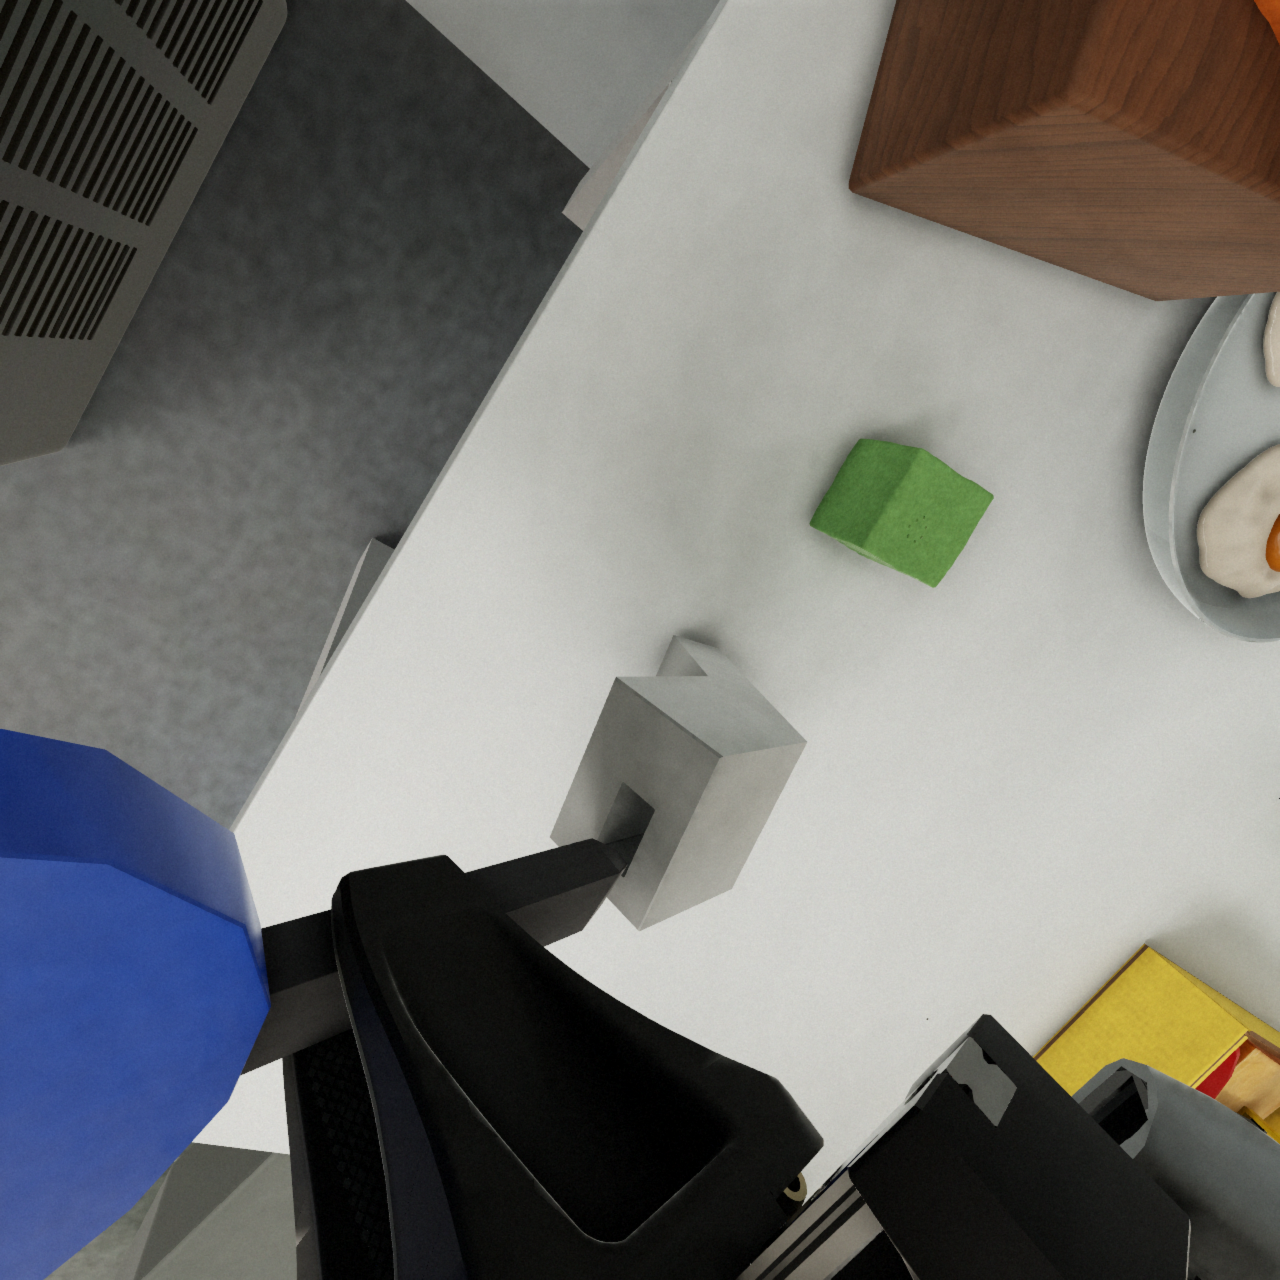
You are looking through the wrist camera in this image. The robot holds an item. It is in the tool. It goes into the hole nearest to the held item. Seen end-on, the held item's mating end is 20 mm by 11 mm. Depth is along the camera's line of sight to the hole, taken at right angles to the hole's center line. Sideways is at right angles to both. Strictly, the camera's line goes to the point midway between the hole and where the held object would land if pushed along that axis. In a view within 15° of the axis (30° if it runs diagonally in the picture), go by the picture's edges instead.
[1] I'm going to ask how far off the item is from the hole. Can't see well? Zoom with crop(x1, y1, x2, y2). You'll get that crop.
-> crop(480, 760, 750, 1030)
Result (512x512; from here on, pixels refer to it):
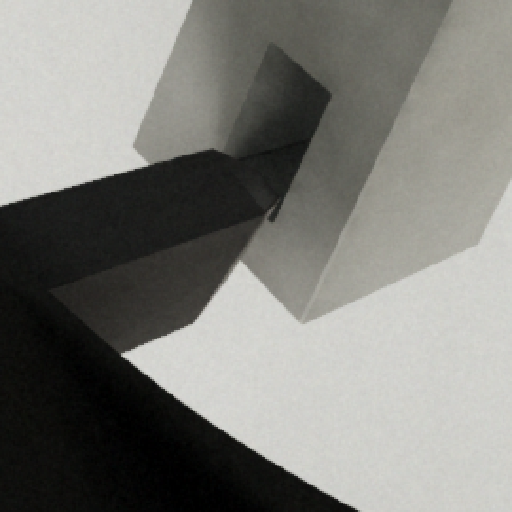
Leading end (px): (244, 221)
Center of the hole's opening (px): (271, 131)
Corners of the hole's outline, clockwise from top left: (270, 40), (332, 94), (272, 224), (215, 166)
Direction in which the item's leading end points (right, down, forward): [0.63, 0.04, 0.78]
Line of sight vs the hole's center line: 43°
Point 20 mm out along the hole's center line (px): (164, 160)
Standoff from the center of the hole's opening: 5.9 mm
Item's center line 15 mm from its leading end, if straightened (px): (161, 249)
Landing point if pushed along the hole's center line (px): (274, 210)

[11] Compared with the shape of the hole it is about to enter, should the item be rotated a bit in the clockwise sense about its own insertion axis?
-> No

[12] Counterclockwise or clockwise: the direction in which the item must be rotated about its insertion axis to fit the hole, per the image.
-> counterclockwise
